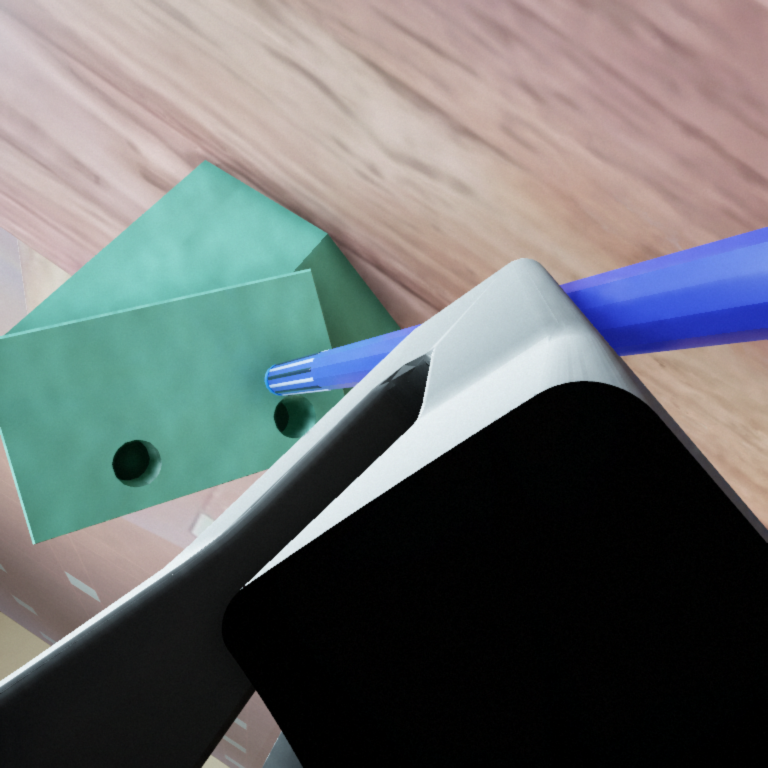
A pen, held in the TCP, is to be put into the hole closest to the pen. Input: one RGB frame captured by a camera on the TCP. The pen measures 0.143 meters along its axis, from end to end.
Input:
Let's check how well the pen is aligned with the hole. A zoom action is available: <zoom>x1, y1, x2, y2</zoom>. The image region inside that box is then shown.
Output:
<zoom>130, 230, 350, 450</zoom>
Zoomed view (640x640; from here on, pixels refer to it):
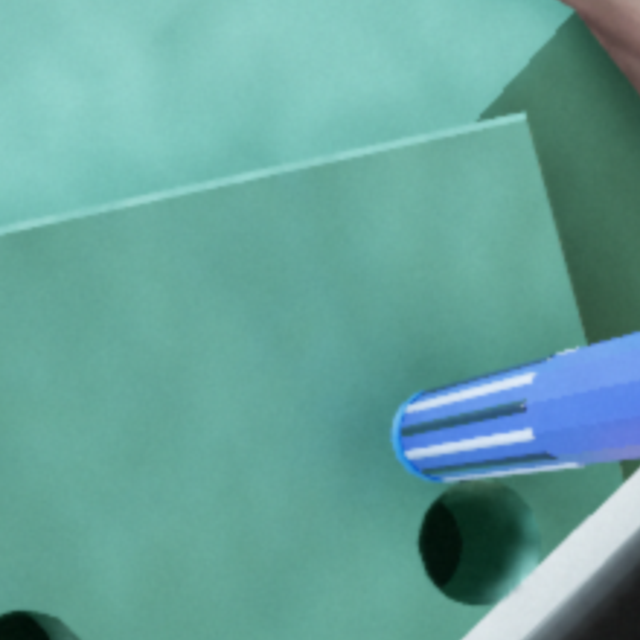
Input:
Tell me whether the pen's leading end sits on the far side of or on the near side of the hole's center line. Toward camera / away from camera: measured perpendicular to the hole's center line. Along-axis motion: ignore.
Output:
near side
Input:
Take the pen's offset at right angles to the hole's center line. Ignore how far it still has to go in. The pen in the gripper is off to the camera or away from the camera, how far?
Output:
To the camera, 3.4 mm.
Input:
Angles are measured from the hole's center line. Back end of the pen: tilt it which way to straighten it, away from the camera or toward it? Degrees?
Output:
Away from the camera, 2.6°
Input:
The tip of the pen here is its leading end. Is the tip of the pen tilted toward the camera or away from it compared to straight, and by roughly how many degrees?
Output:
Away from the camera, 2.6°
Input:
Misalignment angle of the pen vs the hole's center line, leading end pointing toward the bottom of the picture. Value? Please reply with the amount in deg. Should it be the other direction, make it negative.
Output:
-0.2
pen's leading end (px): x=433, y=436
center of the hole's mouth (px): x=480, y=542
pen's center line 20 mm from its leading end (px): x=504, y=422
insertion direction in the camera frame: [-0.40, 0.05, 0.92]
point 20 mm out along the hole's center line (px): x=568, y=539
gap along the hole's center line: 2.6 mm
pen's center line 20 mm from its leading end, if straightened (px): x=517, y=419
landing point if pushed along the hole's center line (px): x=423, y=438
